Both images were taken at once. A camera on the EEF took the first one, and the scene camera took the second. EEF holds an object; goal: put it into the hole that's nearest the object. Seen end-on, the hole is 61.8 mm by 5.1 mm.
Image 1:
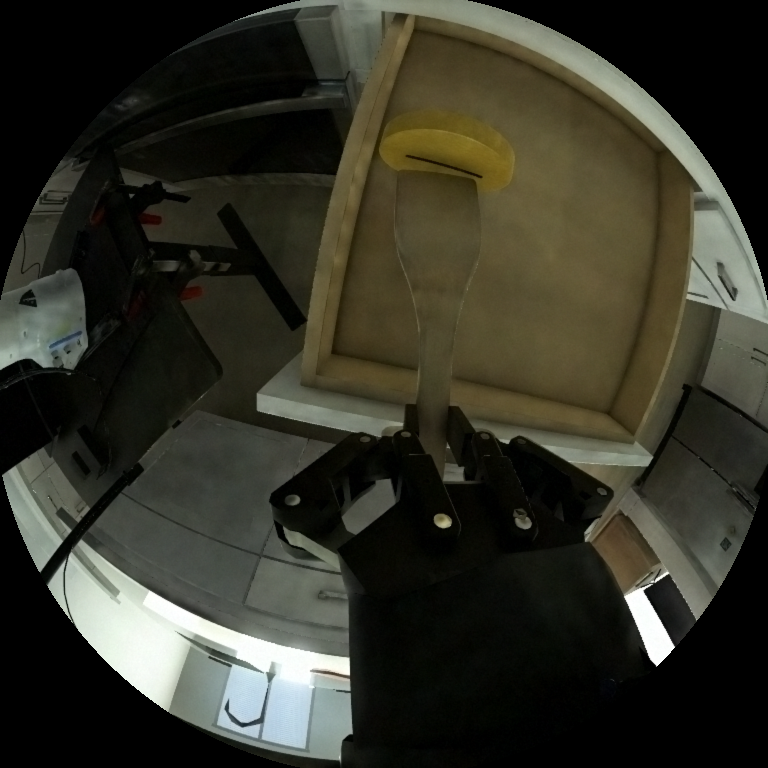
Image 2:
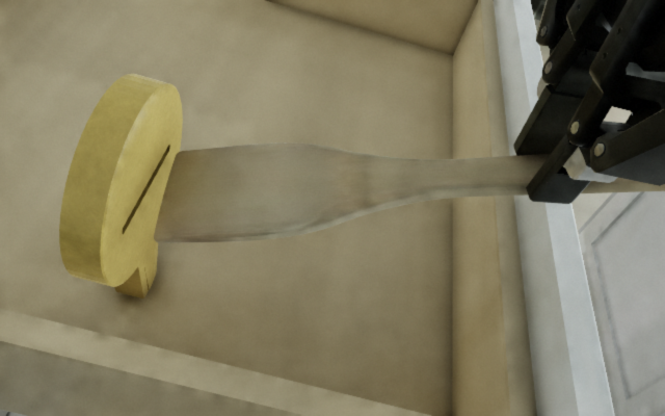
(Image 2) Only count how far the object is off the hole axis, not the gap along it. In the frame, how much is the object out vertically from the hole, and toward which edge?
1.9 mm, toward the bottom edge
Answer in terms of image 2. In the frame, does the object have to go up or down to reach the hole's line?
It has to go up in the frame.
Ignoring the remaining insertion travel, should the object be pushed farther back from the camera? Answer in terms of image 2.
Yes.
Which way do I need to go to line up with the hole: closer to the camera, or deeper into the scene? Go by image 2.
Deeper into the scene.
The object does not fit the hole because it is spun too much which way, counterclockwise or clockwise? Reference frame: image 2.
counterclockwise
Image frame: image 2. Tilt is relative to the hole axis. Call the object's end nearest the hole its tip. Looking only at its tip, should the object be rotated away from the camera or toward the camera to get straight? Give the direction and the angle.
Toward the camera, 8°
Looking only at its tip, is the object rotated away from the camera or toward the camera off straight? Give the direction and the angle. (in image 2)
Away from the camera, 8°
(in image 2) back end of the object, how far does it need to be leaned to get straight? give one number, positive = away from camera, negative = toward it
+8°
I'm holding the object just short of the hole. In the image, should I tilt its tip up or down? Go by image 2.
Up
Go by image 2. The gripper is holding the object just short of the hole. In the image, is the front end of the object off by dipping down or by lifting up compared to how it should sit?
down
